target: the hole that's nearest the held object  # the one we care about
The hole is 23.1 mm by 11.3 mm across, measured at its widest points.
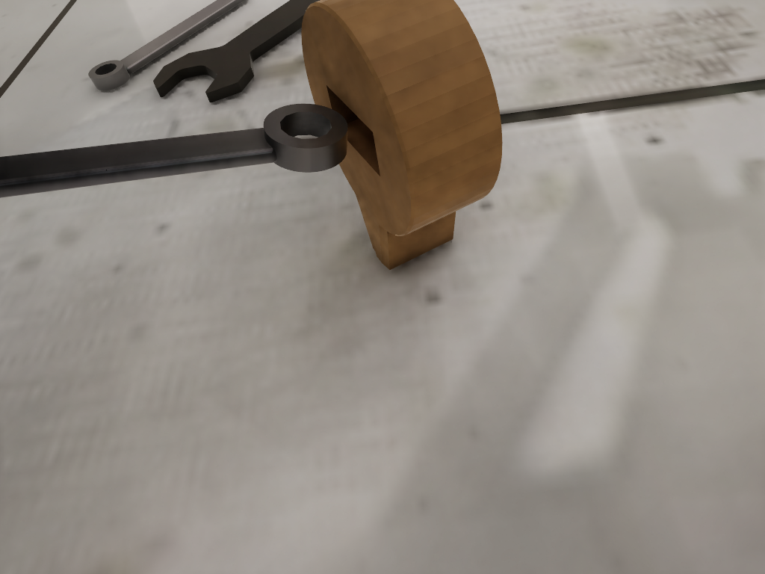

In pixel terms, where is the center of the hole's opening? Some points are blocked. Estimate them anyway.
(352, 129)
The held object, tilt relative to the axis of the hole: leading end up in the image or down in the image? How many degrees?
14.5° down
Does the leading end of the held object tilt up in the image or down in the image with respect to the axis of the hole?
Down
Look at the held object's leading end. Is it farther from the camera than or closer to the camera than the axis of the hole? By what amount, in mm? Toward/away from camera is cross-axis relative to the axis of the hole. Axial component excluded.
0.2 mm farther
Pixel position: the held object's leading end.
(345, 132)
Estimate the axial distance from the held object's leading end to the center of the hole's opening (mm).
1.7
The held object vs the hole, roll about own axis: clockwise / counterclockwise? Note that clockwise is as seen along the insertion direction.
Clockwise
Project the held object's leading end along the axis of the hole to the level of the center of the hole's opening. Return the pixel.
(352, 129)
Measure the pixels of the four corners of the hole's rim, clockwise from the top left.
(326, 85), (372, 132), (380, 177), (336, 128)
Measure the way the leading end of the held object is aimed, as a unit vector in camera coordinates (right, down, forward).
[0.94, -0.20, 0.29]
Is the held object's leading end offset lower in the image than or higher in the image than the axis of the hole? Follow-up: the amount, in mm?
0.2 mm higher
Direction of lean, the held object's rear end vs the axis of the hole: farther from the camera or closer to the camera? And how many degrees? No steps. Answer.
0.8° closer
